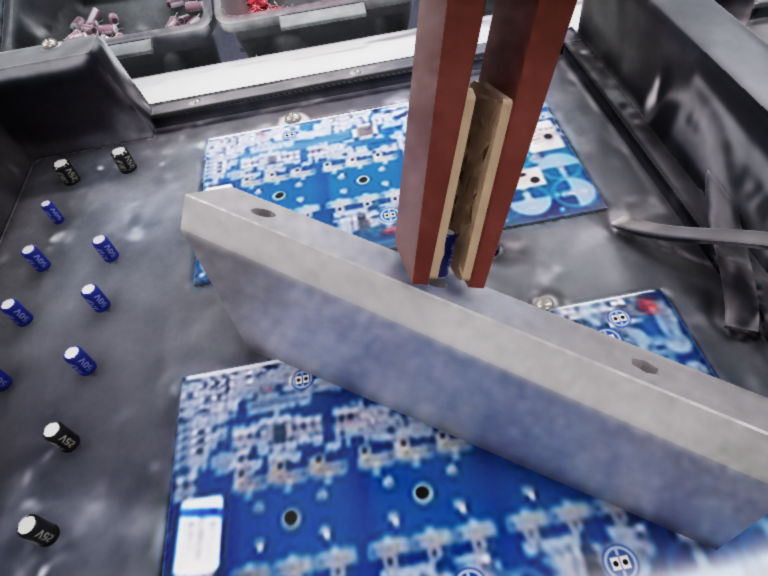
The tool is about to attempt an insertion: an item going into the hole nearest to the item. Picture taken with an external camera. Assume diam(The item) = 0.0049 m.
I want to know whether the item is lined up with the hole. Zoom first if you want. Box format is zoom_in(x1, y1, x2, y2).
zoom_in(380, 210, 480, 310)
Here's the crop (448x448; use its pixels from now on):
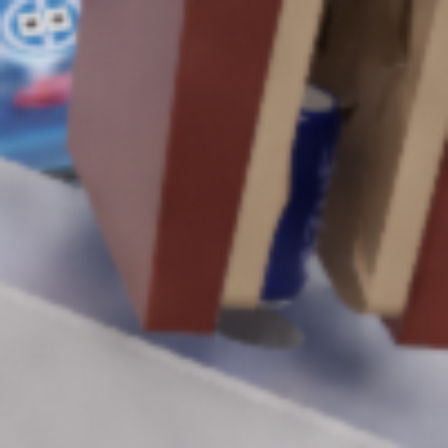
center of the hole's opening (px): (242, 320)
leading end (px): (257, 288)
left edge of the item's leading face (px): (210, 277)
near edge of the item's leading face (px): (251, 308)
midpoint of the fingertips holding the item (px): (255, 223)
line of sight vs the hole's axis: 70°
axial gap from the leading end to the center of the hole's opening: 0.0019 m
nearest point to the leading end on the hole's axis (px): (253, 288)
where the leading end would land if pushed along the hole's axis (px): (246, 320)
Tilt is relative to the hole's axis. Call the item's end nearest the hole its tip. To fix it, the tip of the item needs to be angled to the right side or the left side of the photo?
It needs to be angled to the left side.
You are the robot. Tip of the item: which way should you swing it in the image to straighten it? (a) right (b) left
b
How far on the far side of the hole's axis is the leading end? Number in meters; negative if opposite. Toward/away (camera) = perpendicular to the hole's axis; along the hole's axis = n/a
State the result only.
0.0002
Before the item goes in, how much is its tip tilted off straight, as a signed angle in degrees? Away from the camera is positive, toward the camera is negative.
+6°
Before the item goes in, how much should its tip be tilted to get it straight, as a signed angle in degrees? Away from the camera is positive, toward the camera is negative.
-6°
